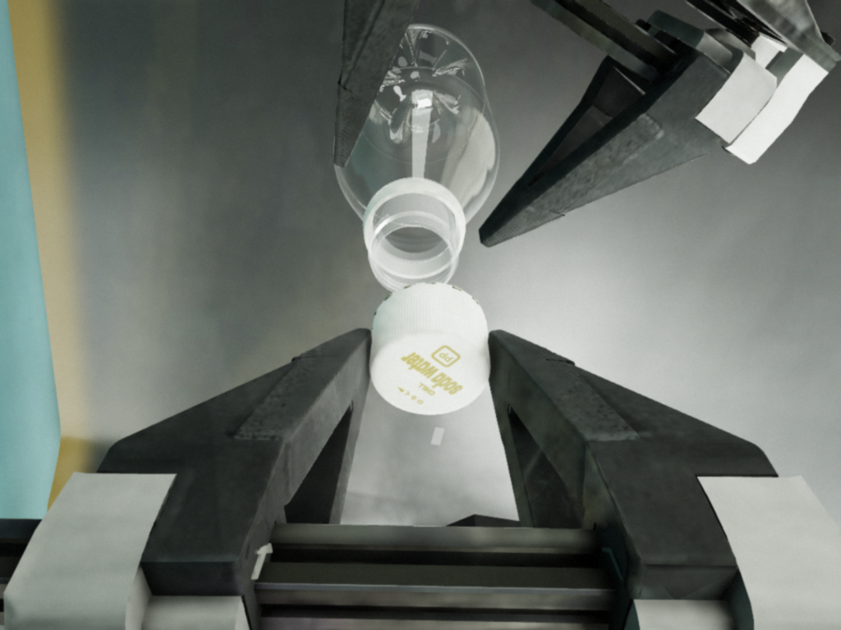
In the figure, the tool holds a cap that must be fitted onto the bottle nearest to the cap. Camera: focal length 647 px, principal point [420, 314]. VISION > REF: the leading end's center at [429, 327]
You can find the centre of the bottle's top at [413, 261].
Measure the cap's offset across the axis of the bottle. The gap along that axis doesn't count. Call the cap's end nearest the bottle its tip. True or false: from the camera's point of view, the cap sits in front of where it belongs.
False
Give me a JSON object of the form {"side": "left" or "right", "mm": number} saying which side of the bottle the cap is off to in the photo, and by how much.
{"side": "right", "mm": 5}
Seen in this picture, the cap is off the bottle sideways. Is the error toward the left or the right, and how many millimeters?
Toward the right, 5 mm
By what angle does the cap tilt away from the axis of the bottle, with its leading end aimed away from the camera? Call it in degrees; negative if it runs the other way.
-4.9
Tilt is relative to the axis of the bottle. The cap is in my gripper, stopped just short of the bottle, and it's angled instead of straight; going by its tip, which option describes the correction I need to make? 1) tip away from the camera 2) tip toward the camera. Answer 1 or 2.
1
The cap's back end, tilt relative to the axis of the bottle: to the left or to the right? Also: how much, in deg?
0.3 degrees left
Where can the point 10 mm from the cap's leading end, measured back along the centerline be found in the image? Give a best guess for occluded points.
[429, 352]
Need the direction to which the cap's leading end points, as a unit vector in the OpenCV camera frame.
[0.01, -0.62, 0.78]
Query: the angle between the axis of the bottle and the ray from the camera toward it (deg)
29.0
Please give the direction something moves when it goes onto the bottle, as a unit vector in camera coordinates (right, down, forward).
[0.01, -0.56, 0.83]
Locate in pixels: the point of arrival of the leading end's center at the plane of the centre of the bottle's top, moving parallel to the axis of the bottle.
[429, 288]
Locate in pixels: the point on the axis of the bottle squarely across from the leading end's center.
[412, 298]
